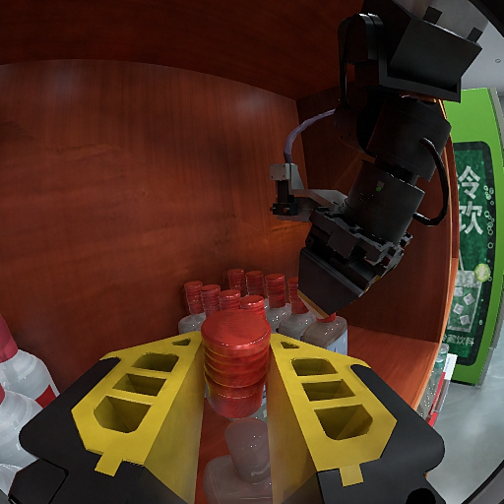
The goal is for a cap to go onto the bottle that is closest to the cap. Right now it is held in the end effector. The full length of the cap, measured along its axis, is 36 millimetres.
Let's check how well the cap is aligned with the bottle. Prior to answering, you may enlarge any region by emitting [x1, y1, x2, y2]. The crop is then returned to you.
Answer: [130, 294, 340, 504]
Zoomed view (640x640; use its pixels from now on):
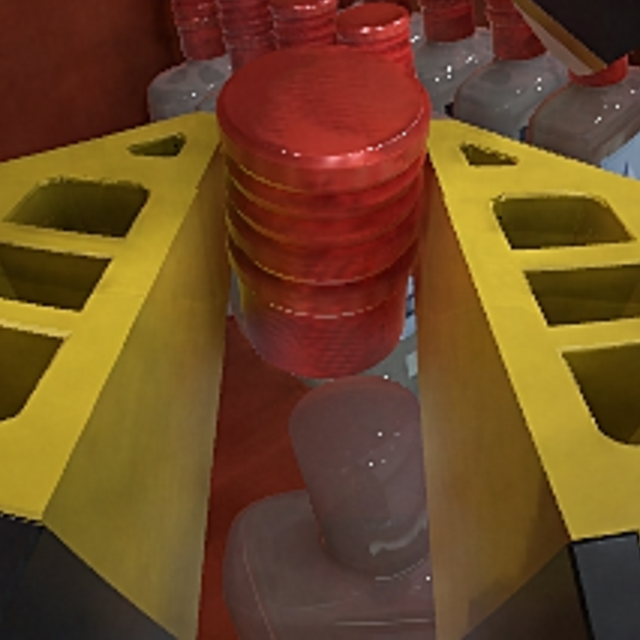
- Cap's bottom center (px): (324, 319)
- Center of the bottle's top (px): (355, 420)
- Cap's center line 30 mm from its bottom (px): (323, 143)
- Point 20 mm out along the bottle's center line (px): (334, 322)
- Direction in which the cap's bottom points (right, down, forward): [-0.03, 0.95, 0.30]
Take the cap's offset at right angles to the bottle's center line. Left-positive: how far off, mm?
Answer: 1.2 mm
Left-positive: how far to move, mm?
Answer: -1.2 mm
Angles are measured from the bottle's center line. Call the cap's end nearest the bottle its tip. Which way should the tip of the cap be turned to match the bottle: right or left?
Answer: Right
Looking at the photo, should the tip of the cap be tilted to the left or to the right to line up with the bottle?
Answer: To the right.
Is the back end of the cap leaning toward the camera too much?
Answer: Yes
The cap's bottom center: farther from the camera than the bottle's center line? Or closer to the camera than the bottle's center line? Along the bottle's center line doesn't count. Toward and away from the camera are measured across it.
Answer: Farther
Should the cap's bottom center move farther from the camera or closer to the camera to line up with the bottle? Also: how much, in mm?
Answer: Closer, 4.5 mm
